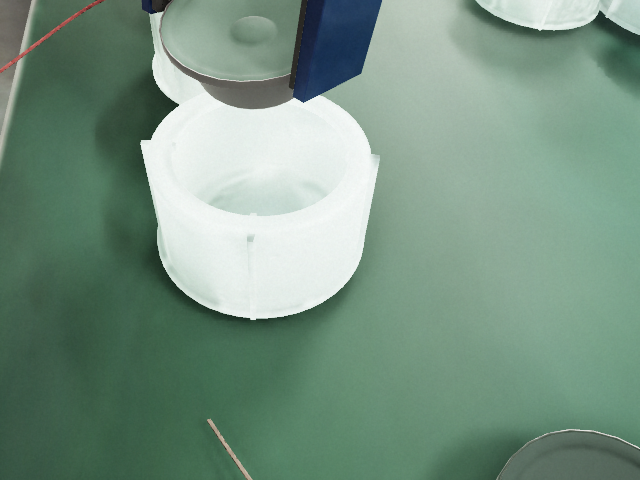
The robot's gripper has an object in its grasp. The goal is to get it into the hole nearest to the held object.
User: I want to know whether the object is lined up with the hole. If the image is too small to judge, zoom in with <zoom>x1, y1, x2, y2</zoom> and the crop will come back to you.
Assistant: <zoom>120, 0, 470, 350</zoom>
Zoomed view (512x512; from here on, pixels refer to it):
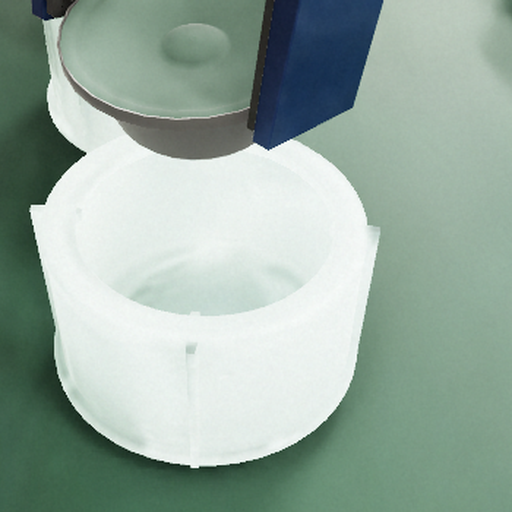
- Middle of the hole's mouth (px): [206, 217]
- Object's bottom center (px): [201, 109]
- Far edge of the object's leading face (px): [200, 58]
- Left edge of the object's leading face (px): [121, 113]
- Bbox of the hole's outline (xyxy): [74, 137, 334, 312]
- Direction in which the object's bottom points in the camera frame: [0.00, 0.56, 0.83]
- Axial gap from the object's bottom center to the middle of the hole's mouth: 4.1 mm
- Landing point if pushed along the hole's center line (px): [201, 125]
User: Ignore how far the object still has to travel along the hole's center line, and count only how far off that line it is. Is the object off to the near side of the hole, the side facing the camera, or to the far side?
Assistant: far
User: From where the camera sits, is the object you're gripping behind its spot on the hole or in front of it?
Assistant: Behind
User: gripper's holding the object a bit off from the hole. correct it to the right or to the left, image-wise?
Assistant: to the right
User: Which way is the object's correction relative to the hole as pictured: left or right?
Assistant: Right
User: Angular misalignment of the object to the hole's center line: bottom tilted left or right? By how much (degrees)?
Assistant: 4° right
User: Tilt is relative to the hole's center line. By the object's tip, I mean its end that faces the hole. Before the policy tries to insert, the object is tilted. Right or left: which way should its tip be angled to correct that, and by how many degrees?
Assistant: Left, 4 degrees
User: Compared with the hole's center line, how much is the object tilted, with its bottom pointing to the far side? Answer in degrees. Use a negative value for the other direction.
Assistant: 5
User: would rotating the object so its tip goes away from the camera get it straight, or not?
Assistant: no
